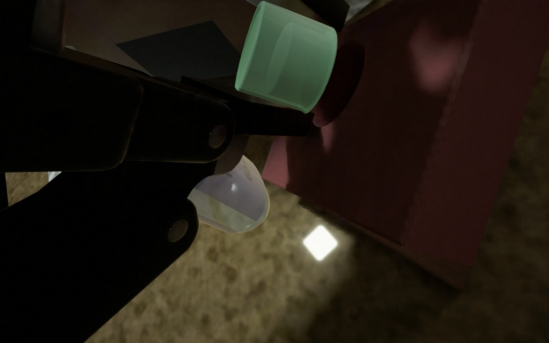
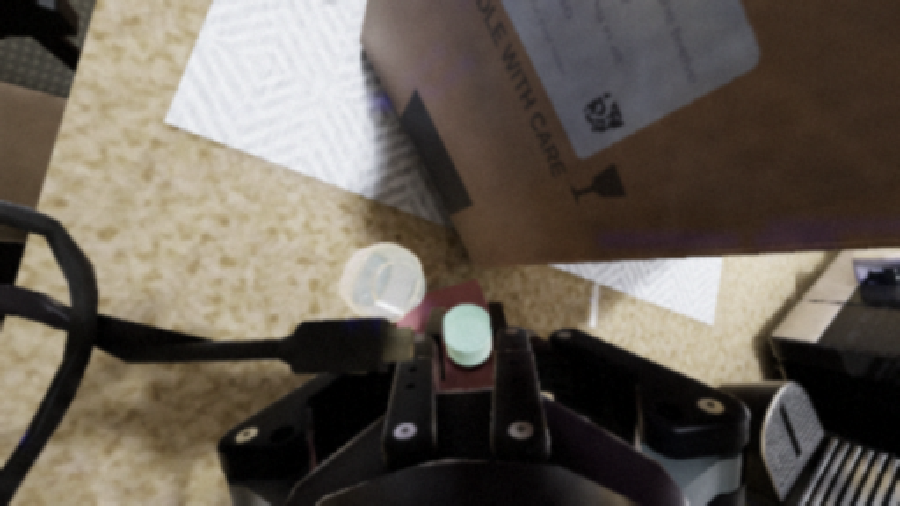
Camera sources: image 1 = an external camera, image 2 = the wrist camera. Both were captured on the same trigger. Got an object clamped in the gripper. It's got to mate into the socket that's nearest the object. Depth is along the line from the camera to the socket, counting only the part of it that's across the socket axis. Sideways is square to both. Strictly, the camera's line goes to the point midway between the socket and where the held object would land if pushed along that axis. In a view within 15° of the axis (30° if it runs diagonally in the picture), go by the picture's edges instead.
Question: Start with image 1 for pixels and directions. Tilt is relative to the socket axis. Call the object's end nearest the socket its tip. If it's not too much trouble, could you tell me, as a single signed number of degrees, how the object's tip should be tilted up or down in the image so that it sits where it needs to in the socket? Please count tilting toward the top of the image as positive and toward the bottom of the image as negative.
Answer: -5°
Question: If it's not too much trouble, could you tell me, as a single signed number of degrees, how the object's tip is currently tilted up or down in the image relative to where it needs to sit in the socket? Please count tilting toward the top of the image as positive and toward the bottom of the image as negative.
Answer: +5°
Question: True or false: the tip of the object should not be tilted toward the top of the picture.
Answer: True
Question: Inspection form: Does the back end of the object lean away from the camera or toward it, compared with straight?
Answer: The back end leans 3° away from the camera.
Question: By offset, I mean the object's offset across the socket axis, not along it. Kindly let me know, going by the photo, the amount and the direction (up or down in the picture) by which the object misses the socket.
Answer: Up, 0.6 mm
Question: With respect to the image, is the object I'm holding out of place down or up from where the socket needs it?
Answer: up
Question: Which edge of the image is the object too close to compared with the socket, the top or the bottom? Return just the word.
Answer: top
